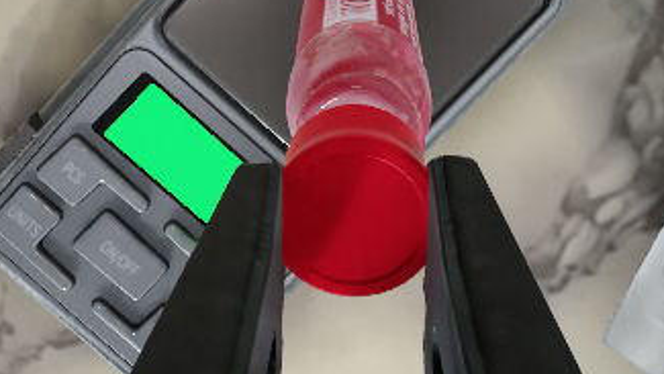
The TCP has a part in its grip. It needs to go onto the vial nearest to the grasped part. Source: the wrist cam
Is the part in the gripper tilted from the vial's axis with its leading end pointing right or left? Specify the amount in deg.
0°

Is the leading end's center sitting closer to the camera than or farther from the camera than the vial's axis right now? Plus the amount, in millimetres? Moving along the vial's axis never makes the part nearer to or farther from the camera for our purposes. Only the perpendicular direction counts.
0.3 mm farther

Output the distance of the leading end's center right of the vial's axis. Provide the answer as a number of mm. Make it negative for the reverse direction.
-0.5

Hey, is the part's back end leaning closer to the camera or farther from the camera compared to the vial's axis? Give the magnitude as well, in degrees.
3° farther

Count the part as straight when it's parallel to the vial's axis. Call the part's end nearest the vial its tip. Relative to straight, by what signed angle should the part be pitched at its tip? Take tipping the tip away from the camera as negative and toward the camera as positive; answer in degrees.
-3°

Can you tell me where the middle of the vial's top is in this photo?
(359, 147)

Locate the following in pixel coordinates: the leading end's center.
(354, 167)

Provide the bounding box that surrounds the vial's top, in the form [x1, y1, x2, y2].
[293, 84, 425, 209]

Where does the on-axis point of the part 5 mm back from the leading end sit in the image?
(354, 196)

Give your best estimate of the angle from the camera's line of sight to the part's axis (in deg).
34

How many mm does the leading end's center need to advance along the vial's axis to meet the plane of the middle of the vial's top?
3.9 mm

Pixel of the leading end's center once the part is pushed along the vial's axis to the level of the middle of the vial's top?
(354, 149)
